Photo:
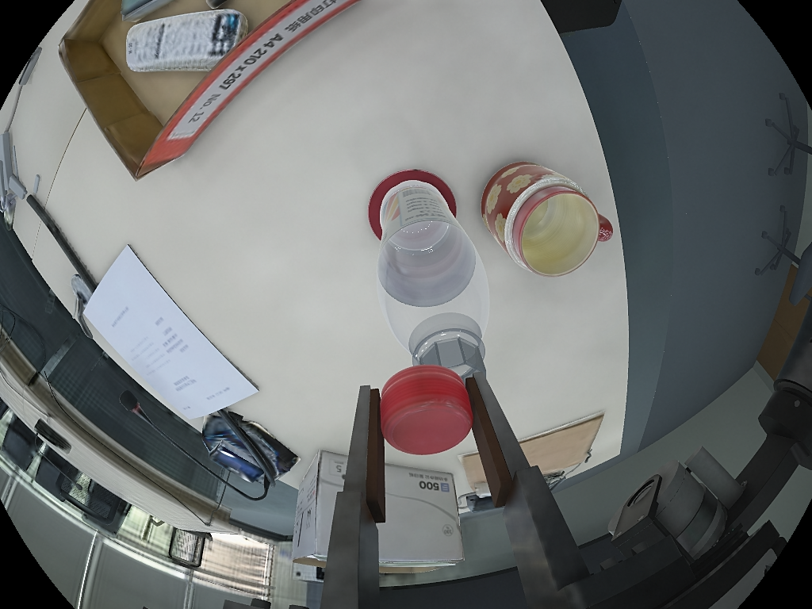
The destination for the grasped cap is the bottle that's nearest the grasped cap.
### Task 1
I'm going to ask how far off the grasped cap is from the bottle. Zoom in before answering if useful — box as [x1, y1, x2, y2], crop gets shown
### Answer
[330, 310, 530, 510]
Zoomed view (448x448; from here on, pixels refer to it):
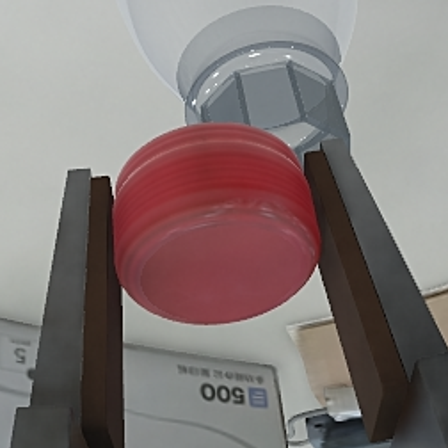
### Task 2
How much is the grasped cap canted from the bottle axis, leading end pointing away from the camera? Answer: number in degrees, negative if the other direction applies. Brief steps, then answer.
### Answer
Leading end at (209, 191)
10 mm back along its center line: (215, 236)
If it were straight, that would be at (215, 240)
The difference has a component of 3.6 px towards the camera
At about 3.49 px/mm, that's 3.6 / 3.49 = 1.0 mm
Its back end leans asin(1.0 / 10) = 6° that way, so its leading end points away from the camera
So: +6
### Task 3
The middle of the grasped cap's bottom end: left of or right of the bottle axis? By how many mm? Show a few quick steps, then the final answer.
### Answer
Leading end at (209, 191), bottle at (282, 168)
Gap along the axis ≈ 5.1 mm
Pushed straight on, it lands at (206, 169)
Its miss has a component of 74.4 px left
Scale that way ≈ 5.74 px/mm
Offset = 74.4 / 5.74 = 13.0 mm
So: left, 13.0 mm
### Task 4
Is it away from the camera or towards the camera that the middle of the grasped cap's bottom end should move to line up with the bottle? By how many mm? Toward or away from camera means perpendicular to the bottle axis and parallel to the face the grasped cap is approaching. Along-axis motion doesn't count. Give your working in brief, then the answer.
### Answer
Leading end at (209, 191), bottle at (282, 168)
Gap along the axis ≈ 5.1 mm
Pushed straight on, it lands at (206, 169)
Its miss has a component of 13.4 px towards the camera
Scale that way ≈ 3.59 px/mm
Offset = 13.4 / 3.59 = 3.7 mm
So: away, 3.7 mm
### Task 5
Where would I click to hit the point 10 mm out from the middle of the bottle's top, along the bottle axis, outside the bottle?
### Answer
(292, 213)
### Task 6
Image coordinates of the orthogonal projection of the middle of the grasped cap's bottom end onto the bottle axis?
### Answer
(287, 191)
